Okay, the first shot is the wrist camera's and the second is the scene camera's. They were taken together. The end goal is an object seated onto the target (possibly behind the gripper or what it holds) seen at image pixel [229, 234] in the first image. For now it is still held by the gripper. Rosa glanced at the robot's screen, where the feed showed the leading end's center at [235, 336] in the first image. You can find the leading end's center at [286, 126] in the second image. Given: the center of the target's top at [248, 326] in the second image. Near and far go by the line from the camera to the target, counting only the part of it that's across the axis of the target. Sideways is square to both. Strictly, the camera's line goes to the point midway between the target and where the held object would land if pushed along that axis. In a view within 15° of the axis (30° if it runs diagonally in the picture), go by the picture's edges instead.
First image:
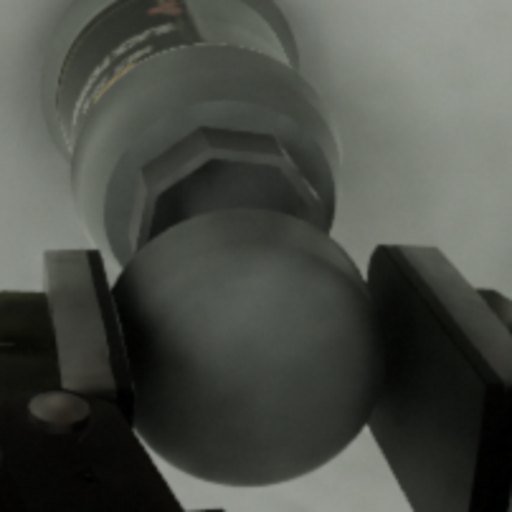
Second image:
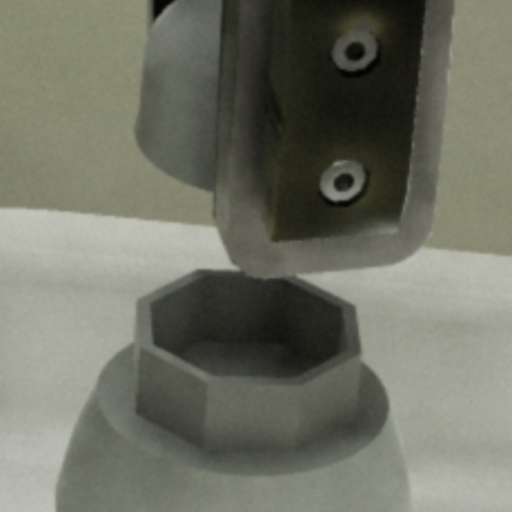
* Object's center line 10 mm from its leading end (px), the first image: [253, 372]
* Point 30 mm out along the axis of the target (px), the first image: [272, 340]
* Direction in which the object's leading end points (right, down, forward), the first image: [0.04, -0.32, 0.95]
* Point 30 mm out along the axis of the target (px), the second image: [266, 75]
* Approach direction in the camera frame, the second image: [-0.10, 0.85, 0.51]
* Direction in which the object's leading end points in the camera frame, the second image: [-0.01, 0.86, 0.51]
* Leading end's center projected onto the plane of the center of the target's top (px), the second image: [270, 341]
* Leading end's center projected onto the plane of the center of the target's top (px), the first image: [203, 246]
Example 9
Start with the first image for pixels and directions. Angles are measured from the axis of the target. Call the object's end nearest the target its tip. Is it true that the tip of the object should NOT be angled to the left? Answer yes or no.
yes
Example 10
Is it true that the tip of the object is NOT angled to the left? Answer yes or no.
no
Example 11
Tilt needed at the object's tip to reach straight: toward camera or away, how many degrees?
Toward, 4°
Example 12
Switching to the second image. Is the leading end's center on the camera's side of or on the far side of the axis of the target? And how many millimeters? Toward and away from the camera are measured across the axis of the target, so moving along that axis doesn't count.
2.7 mm to the camera's side
